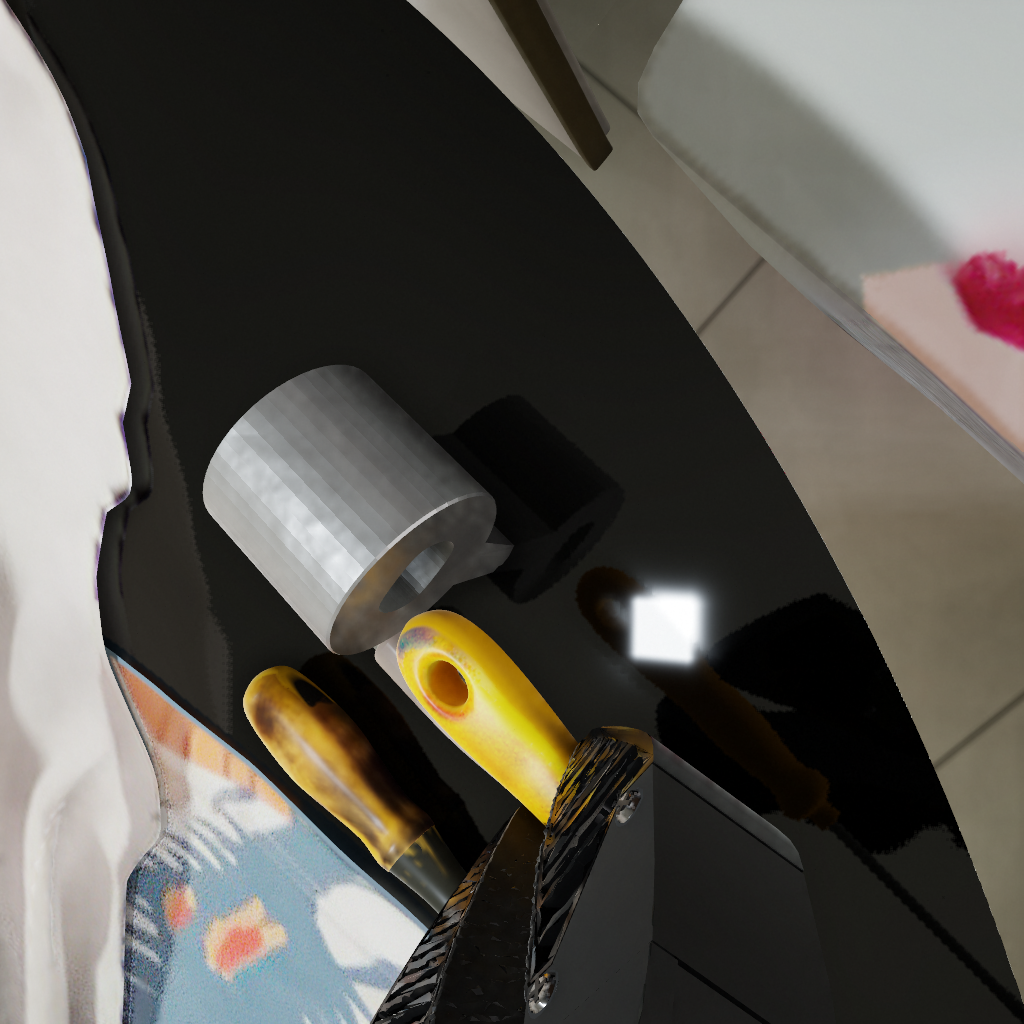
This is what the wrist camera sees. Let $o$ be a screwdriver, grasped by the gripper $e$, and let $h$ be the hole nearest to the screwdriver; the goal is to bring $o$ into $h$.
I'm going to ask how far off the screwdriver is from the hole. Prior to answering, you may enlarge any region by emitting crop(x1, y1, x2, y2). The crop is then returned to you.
crop(250, 450, 590, 790)
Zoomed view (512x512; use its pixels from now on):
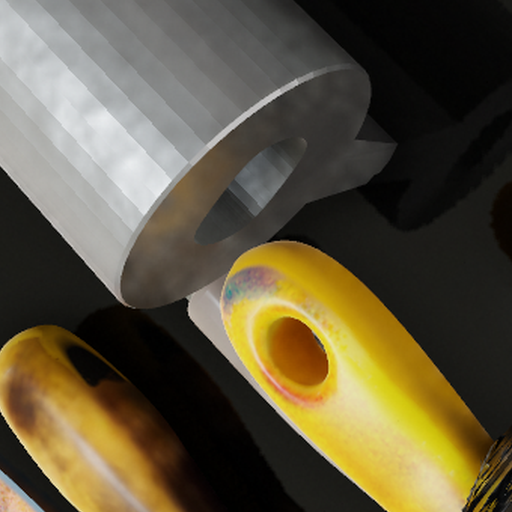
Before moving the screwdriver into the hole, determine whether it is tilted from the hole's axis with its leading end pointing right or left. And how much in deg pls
0°
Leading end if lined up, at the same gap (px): (283, 225)
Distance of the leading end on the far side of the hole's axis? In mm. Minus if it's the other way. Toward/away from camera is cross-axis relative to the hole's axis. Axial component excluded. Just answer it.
-3
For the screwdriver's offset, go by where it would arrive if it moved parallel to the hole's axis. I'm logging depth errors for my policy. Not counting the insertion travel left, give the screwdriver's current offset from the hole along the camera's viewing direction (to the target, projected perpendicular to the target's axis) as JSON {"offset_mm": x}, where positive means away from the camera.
{"offset_mm": -3}
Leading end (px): (240, 256)
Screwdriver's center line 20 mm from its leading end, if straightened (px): (338, 361)
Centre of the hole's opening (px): (251, 191)
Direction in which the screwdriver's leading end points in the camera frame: [-0.68, -0.68, 0.29]
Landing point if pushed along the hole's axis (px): (208, 221)
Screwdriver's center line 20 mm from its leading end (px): (338, 362)
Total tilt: 1°
